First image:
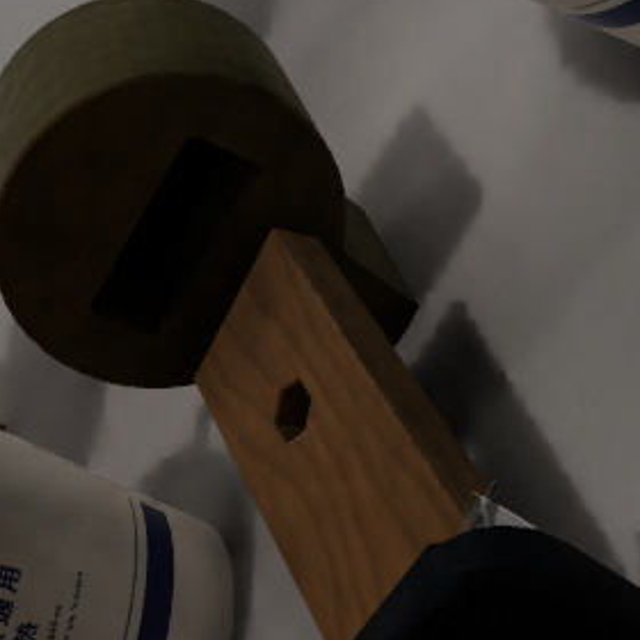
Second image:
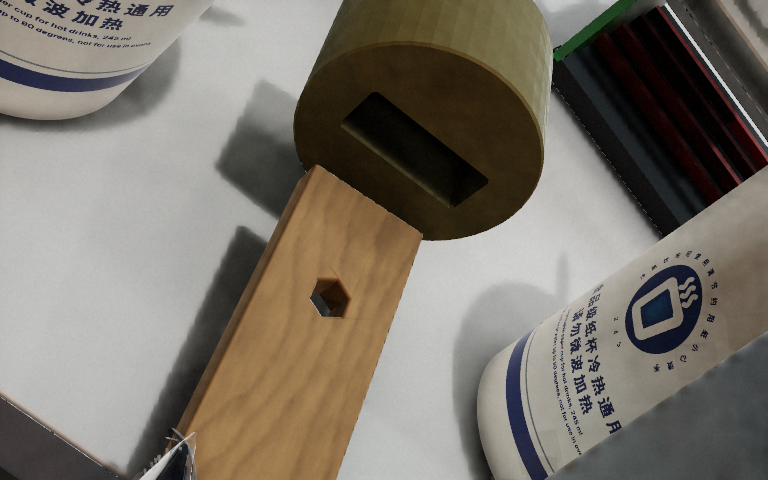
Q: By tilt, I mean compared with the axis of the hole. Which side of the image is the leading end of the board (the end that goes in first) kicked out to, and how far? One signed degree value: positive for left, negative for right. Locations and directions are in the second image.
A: -5°
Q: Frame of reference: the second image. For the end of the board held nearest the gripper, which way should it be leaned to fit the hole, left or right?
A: right
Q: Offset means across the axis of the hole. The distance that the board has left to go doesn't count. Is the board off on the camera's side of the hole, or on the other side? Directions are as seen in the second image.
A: the other side
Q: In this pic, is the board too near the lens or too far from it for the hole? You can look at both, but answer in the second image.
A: Too far
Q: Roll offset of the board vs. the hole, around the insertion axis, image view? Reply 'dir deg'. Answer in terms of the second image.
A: ccw 4
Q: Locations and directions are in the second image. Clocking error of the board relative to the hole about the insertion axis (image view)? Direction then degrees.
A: CCW 4 deg
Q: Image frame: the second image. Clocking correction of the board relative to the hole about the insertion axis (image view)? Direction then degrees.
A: CW 4 deg
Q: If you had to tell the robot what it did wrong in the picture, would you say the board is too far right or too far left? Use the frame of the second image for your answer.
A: I'd say it's too far left.
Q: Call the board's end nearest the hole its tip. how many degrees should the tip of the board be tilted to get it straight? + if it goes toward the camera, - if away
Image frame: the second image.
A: -8°
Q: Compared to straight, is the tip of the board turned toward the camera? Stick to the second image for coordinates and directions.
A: Yes
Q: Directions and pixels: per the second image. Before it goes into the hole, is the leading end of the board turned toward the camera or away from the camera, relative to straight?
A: toward
